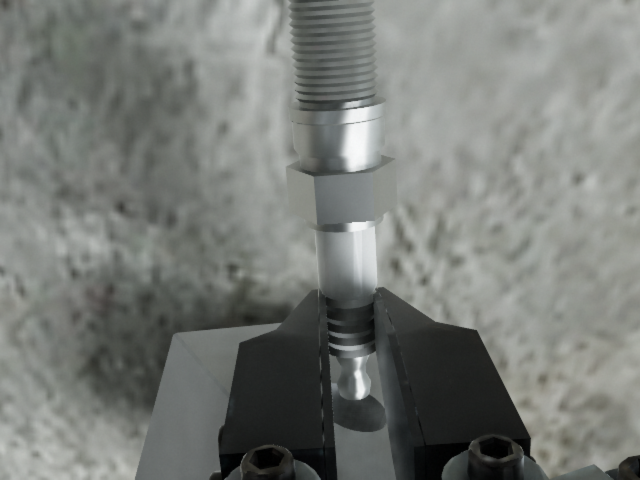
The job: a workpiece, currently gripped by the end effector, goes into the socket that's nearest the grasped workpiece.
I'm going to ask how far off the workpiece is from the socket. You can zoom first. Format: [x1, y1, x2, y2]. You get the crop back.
[200, 110, 560, 470]
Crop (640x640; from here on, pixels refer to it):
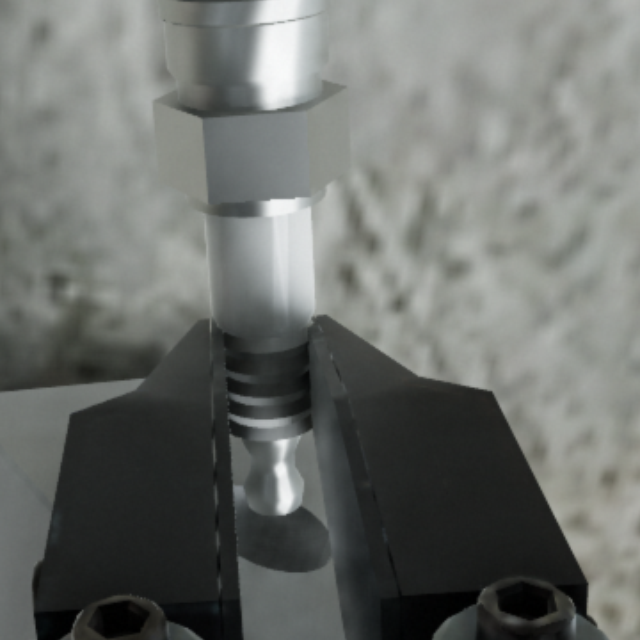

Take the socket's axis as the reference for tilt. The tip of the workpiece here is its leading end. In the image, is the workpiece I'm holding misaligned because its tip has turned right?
Yes

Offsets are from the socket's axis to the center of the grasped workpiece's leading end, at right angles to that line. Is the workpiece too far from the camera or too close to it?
Too close to the camera, by 0.7 mm.

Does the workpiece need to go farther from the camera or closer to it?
Farther from the camera, by 0.7 mm.
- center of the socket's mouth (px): (267, 527)
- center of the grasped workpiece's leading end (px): (274, 501)
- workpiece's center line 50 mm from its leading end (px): (246, 30)
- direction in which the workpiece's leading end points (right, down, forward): [0.07, 0.94, 0.33]
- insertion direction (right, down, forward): [-0.29, 0.90, 0.33]
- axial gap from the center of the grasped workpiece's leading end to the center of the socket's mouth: 3.6 mm
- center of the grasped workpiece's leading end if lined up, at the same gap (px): (278, 499)
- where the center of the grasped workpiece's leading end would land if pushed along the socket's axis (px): (264, 529)
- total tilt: 21°
